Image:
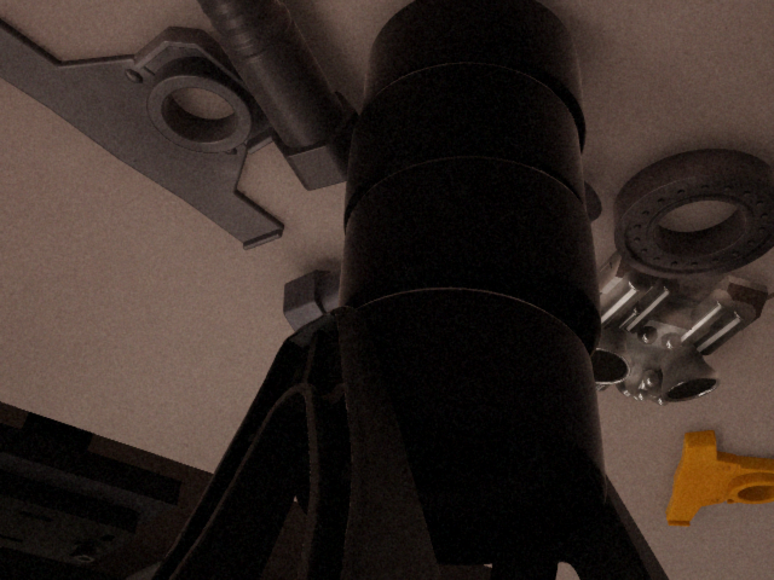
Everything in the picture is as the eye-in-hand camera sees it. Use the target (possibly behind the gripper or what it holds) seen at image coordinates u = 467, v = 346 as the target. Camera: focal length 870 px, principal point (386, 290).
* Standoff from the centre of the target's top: 7 mm
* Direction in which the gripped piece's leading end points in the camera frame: [0.06, -0.76, 0.64]
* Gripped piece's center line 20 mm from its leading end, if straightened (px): (448, 489)
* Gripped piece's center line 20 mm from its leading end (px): (447, 484)
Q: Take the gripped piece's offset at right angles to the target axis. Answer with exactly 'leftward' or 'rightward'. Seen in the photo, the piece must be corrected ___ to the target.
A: rightward
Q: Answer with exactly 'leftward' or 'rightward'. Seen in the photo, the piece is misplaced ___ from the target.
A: leftward
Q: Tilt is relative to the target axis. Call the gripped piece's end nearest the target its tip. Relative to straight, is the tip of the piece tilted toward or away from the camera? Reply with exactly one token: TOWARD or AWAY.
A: AWAY
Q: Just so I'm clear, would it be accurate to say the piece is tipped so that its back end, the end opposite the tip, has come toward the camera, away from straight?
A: Yes
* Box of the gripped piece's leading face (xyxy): [312, 281, 590, 442]
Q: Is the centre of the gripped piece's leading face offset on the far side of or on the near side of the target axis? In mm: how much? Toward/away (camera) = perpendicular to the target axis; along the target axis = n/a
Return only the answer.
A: Near side, 4 mm
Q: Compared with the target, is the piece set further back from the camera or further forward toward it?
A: Further forward
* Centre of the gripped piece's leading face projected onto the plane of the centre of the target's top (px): (450, 332)
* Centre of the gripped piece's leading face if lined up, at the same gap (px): (467, 384)
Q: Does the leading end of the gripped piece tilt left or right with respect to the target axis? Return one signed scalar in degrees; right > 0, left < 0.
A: 0.2
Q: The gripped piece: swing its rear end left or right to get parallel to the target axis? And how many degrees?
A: Right, 0.2°
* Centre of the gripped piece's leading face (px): (449, 371)
